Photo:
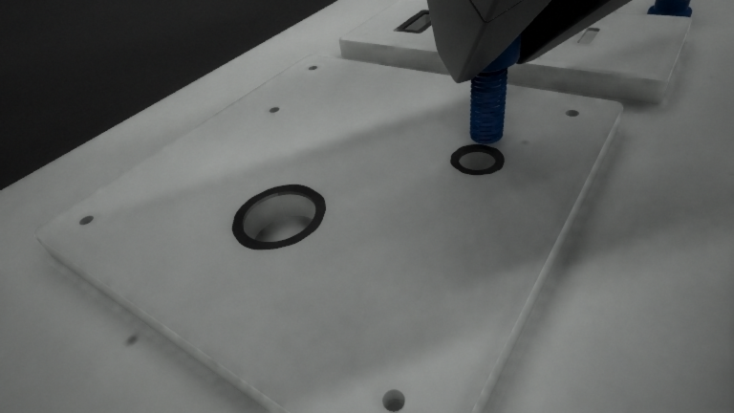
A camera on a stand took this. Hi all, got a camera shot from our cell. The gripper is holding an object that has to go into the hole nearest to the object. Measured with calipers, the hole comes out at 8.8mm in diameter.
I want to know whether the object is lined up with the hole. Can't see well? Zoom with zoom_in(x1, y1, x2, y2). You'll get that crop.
zoom_in(420, 50, 570, 200)
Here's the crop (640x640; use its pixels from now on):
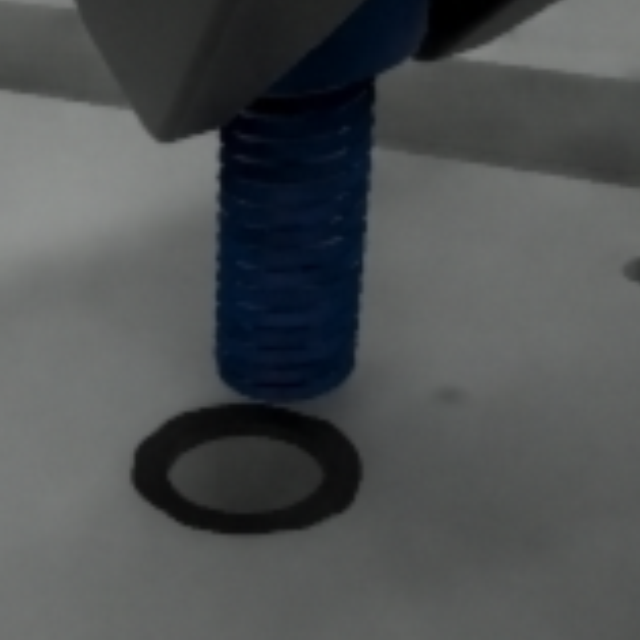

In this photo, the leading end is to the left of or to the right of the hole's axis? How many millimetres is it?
right, 2 mm

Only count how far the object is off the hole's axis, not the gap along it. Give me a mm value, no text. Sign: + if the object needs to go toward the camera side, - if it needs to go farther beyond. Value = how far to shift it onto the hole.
10
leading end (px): (283, 364)
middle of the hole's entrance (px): (245, 466)
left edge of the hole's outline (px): (166, 466)
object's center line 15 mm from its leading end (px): (293, 132)
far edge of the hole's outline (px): (247, 422)
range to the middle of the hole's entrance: 11.4 cm
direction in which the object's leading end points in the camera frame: [0.13, 0.75, 0.64]
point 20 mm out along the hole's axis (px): (254, 141)

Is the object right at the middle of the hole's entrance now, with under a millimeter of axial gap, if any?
yes
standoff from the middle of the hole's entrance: 0 mm
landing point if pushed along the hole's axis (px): (283, 371)
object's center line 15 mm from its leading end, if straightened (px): (293, 133)
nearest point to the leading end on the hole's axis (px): (245, 460)
